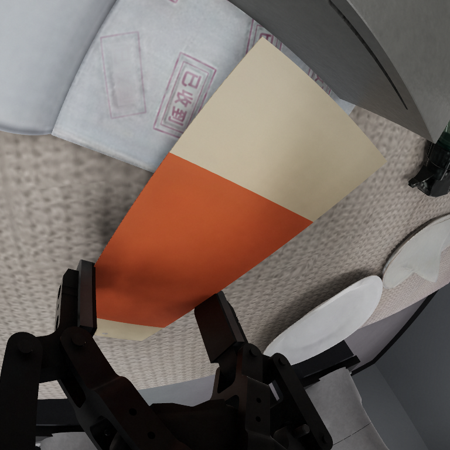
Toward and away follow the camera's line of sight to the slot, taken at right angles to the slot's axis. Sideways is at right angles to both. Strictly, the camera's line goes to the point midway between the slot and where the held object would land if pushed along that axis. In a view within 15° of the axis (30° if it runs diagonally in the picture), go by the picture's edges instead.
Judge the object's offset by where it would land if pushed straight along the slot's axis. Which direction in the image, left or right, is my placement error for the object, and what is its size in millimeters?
Right, 3.7 mm
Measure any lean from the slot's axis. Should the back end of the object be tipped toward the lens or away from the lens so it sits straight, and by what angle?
Toward the lens, 13°
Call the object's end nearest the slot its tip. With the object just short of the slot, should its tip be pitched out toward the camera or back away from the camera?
Back away from the camera
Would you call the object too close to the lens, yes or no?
Yes
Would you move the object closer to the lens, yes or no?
No
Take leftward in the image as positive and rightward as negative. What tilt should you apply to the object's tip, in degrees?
11°
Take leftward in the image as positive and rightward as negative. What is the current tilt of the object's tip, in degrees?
-11°
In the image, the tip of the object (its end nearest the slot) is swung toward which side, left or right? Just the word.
right
